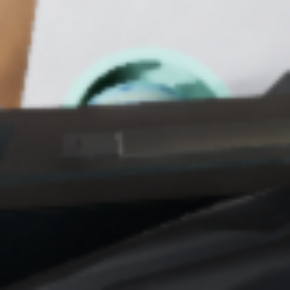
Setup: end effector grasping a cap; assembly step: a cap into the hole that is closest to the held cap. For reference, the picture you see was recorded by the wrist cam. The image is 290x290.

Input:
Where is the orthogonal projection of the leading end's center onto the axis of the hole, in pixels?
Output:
x=148, y=145
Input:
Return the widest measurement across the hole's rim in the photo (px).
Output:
162 px
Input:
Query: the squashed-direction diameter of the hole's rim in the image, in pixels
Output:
153 px
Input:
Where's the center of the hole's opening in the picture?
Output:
x=149, y=139
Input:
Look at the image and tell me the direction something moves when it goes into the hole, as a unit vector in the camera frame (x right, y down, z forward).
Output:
[0.12, -0.10, 0.99]
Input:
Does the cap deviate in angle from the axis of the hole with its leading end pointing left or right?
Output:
left
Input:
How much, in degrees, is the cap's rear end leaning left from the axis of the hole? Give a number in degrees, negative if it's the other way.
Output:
-6
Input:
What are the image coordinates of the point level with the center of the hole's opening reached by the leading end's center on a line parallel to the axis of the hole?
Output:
x=143, y=147
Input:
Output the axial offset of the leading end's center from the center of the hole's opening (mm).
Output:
4.1 mm
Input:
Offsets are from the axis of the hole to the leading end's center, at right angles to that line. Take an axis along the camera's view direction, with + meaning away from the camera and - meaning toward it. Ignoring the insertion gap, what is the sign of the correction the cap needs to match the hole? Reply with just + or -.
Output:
-
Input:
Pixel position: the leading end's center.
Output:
x=142, y=153
